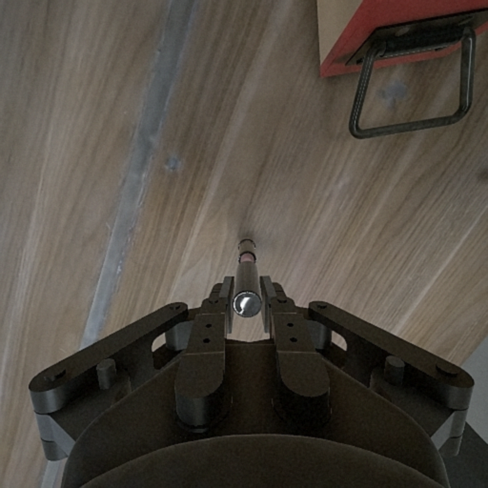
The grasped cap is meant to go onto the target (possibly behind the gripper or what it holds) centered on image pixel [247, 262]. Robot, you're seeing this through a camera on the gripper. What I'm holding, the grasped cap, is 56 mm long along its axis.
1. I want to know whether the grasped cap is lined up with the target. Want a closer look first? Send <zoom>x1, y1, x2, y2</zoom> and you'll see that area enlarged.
<zoom>180, 230, 280, 330</zoom>
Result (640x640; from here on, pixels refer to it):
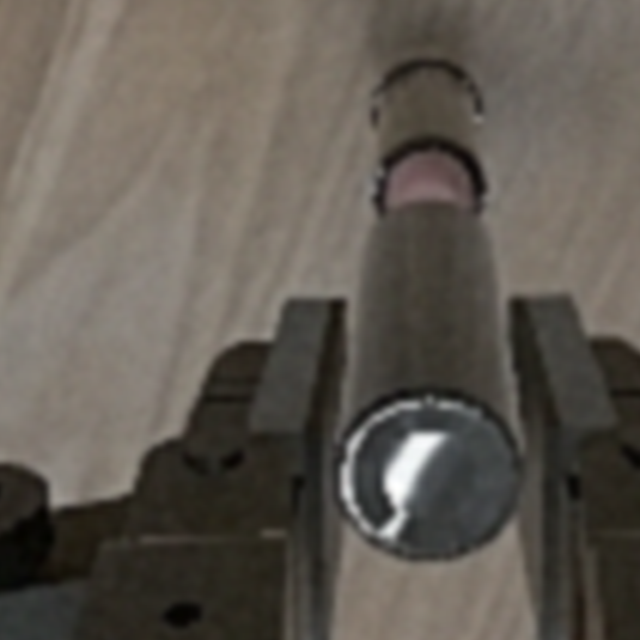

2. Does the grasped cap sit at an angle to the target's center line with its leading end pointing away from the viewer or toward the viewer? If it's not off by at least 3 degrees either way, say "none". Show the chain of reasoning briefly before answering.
Leading end at (430, 265)
50 mm back along its center line: (429, 447)
If it were straight, that would be at (435, 452)
The difference has a component of 5.6 px toward the viewer
At about 9.21 px/mm, that's 5.6 / 9.21 = 0.6 mm
Its rear end leans asin(0.6 / 50) = 1° that way, so its leading end points away from the viewer
=> none

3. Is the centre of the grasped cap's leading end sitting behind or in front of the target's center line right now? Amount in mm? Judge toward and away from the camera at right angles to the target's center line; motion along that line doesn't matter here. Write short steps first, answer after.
Leading end at (430, 265), target at (429, 209)
Gap along the axis ≈ 2.2 mm
Pushed straight on, it lands at (429, 258)
Its miss has a component of 49.9 px away from the viewer
Scale that way ≈ 7.07 px/mm
Offset = 49.9 / 7.07 = 7.1 mm
=> behind, 7.1 mm
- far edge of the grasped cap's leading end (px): (431, 330)
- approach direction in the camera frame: [0.00, -0.25, 0.97]
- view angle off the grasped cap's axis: 21 degrees
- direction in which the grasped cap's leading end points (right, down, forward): [0.02, -0.24, 0.97]
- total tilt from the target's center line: 1 degree
